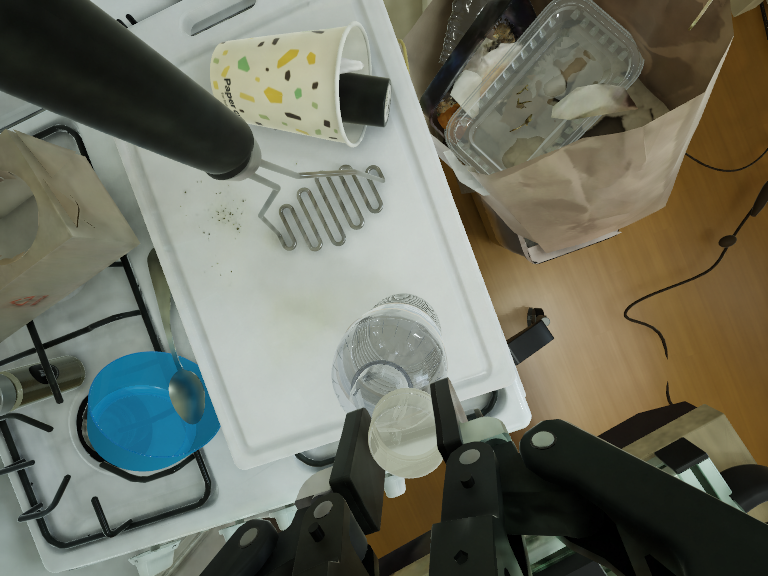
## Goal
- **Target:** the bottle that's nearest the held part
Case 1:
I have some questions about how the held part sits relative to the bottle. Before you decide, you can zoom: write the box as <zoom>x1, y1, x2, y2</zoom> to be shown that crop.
<zoom>290, 350, 500, 560</zoom>
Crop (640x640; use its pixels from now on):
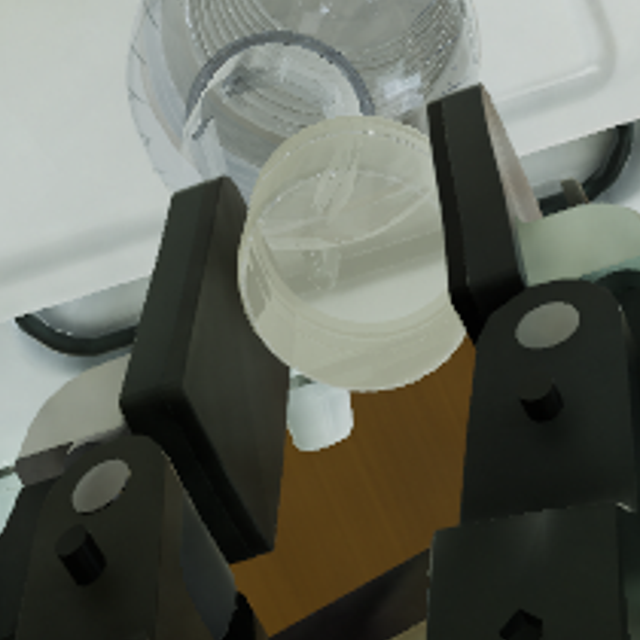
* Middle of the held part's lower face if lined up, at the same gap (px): [249, 210]
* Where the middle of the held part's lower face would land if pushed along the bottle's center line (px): [369, 164]
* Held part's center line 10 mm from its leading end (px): [358, 267]
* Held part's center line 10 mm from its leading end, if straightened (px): [358, 261]
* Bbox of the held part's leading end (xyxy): [249, 114, 479, 333]
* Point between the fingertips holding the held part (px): [358, 196]
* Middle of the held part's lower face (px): [362, 225]
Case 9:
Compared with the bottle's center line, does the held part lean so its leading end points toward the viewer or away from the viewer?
Toward
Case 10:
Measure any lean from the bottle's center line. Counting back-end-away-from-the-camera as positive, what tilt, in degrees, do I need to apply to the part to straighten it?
-3.8 degrees
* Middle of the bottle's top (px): [270, 152]
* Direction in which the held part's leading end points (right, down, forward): [0.12, -0.12, 0.99]
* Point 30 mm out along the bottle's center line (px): [237, 243]
